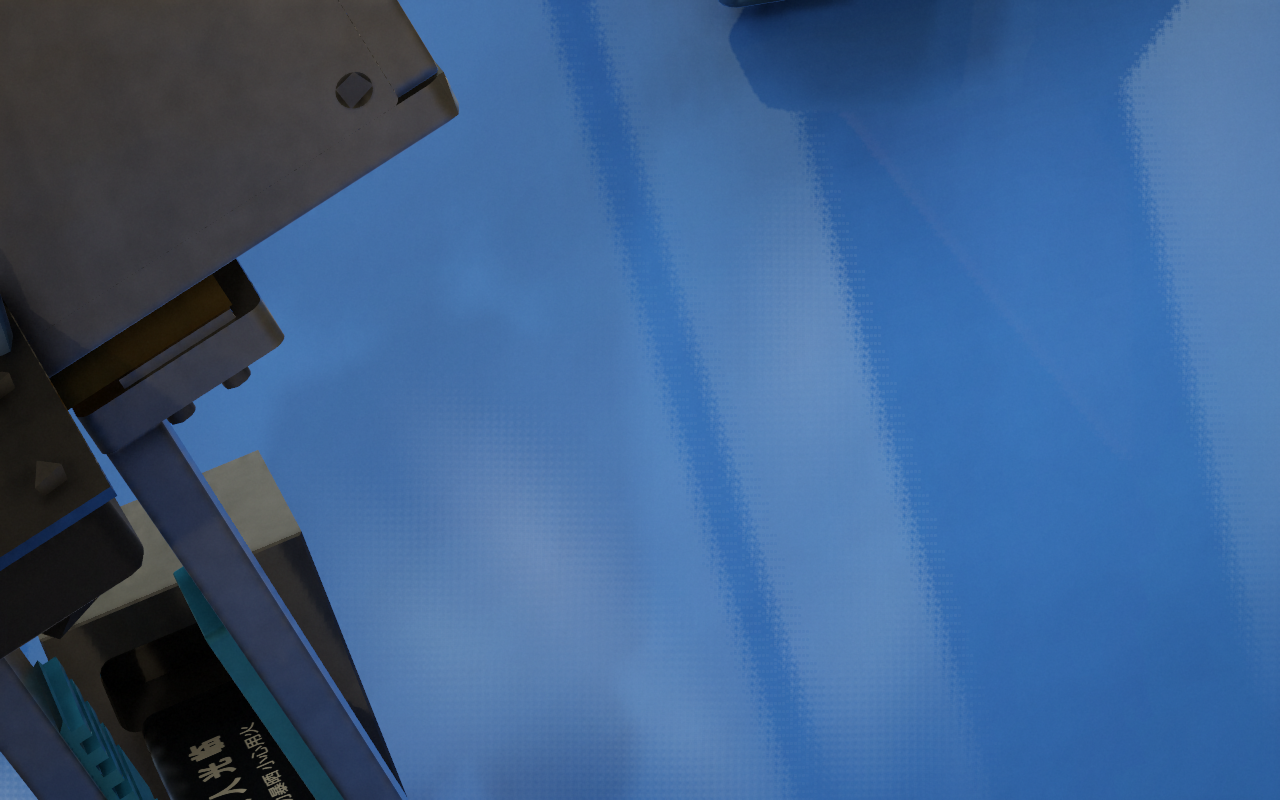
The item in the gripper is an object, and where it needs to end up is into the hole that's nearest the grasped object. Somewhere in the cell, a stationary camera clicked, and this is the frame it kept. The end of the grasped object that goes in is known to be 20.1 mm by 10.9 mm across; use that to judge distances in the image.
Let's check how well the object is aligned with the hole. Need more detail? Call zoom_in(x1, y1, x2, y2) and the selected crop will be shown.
zoom_in(70, 420, 450, 800)
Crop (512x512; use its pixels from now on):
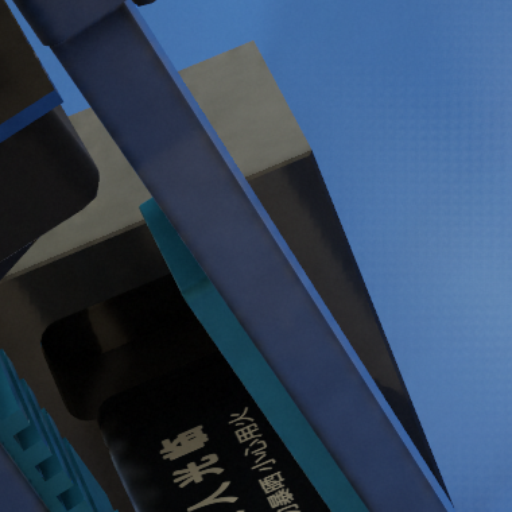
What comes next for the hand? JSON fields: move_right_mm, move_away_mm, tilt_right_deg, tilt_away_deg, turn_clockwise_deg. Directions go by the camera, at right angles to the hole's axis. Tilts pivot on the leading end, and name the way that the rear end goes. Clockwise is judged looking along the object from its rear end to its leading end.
{"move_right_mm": -1.8, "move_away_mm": -7.2, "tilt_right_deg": -2, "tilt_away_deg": -12, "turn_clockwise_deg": 0}
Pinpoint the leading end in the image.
(193, 402)
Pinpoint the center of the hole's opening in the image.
(148, 340)
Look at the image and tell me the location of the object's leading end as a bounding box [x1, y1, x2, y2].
[87, 324, 297, 481]
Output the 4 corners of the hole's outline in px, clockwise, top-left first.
(33, 330), (221, 251), (261, 350), (74, 428)
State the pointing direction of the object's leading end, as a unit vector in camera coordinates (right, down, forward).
[-0.33, -0.45, 0.83]
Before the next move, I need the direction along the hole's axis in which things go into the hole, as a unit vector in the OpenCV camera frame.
[-0.23, -0.29, 0.93]
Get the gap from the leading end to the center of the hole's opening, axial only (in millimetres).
3 mm
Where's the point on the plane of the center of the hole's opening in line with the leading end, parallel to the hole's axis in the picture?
(188, 392)
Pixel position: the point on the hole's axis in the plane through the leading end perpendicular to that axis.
(152, 350)
